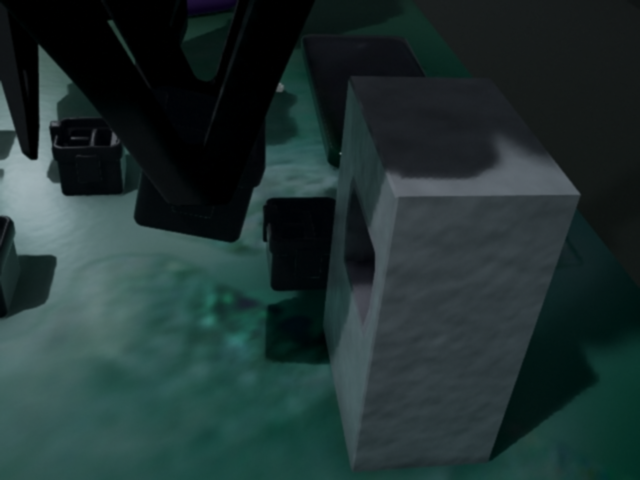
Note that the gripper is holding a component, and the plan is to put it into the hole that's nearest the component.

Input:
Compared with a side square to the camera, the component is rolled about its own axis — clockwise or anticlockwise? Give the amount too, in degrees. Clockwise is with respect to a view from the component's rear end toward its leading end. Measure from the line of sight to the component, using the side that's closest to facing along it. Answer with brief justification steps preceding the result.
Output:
Across its leading end, its midline runs from [246, 211] to [267, 135]
Square to the camera, that would run from [247, 220] to [265, 129]
So it's rolled about 33° clockwise
=> Clockwise, 33°
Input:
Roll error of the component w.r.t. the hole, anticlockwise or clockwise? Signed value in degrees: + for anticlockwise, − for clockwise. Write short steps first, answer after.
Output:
Across its leading end, its midline runs from [246, 211] to [267, 135]
Matched to the hole, that would run from [246, 212] to [267, 135]
So it's rolled about 2° clockwise
=> -2
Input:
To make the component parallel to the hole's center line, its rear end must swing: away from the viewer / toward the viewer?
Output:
Away
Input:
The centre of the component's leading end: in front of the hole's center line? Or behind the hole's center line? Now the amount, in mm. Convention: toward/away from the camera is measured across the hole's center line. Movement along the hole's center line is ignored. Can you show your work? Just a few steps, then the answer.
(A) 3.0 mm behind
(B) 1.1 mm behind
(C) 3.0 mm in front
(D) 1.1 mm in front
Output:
Leading end at [256, 175], hole at [358, 256]
Gap along the axis ≈ 26.5 mm
Pushed straight in, it lands at [360, 174]
Its miss has a component of 2.4 px toward the viewer
Scale that way ≈ 0.79 px/mm
Offset = 2.4 / 0.79 = 3.0 mm
=> C
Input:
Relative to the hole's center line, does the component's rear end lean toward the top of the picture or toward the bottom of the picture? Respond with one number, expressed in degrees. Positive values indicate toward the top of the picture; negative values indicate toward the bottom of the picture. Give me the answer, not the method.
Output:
12
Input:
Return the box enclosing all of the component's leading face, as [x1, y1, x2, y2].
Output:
[245, 114, 267, 237]
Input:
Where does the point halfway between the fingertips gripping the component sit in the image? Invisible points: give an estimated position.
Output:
[206, 169]
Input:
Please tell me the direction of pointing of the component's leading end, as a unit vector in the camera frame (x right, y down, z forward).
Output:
[0.96, 0.19, 0.22]
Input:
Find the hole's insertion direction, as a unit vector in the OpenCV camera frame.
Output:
[0.99, -0.02, 0.15]
